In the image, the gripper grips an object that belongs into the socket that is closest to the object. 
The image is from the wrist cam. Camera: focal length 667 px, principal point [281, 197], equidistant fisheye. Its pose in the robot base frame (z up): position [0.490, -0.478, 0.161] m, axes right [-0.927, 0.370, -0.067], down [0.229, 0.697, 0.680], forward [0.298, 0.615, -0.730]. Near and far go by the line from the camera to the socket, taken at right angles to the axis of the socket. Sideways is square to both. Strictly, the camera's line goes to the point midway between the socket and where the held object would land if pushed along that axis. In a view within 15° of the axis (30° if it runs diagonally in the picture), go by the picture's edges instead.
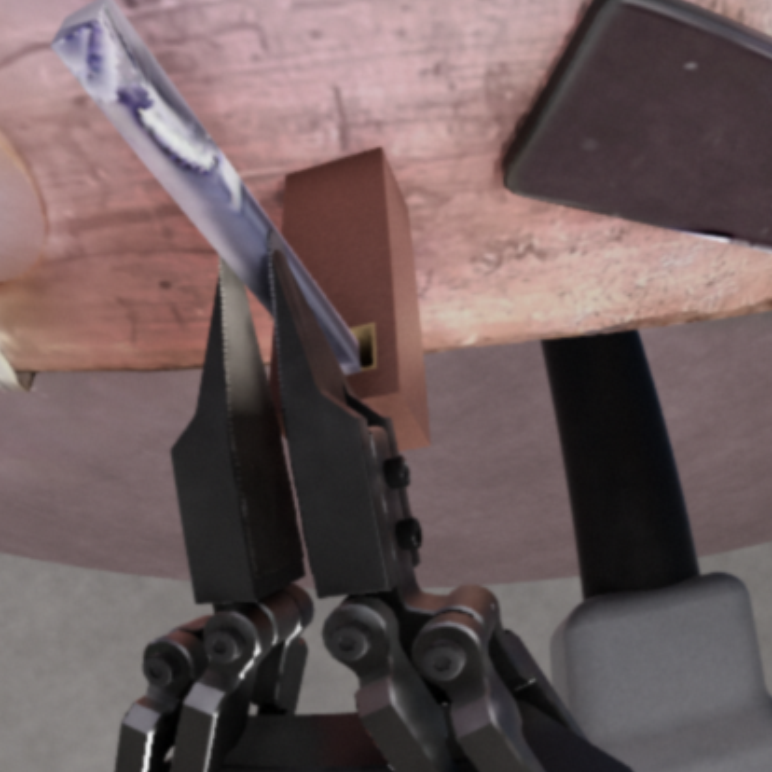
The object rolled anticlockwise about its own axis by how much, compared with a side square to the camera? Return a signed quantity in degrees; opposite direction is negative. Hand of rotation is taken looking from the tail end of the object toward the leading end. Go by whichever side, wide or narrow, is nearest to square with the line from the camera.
-28
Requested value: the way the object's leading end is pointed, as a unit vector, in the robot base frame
[-0.07, 1.00, -0.05]
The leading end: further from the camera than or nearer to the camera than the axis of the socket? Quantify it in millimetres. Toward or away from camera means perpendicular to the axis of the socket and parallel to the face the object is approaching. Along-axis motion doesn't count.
nearer, 5.1 mm
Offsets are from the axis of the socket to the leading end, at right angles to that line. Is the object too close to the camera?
Yes.
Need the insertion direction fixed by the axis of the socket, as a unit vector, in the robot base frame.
[-0.04, 1.00, 0.00]
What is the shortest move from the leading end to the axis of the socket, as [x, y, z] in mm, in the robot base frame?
[0.1, 0.0, -5.7]
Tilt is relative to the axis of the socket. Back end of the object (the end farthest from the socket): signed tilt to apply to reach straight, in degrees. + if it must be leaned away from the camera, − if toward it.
2°
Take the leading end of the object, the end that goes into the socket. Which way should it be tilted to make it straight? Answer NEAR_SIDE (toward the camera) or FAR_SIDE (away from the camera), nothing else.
NEAR_SIDE
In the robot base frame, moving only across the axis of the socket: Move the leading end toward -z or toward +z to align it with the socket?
-z
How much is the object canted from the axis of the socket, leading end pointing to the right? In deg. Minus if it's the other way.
3
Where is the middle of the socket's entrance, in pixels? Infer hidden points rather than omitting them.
[349, 350]
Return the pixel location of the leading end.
[343, 360]
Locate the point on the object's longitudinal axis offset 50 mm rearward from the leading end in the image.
[234, 223]
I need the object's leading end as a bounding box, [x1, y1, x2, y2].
[325, 341, 361, 380]
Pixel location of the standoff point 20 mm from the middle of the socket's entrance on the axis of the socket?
[318, 300]
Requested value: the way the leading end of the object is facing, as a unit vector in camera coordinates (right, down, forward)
[0.44, 0.64, 0.63]
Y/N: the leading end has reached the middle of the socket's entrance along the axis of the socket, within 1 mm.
no
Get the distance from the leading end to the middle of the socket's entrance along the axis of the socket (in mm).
4.4 mm
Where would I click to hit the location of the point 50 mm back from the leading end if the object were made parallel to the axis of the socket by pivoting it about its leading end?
[244, 210]
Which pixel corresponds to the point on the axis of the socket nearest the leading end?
[343, 340]
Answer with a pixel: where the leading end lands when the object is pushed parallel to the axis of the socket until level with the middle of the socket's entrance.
[349, 370]
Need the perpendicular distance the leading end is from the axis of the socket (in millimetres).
5.7 mm
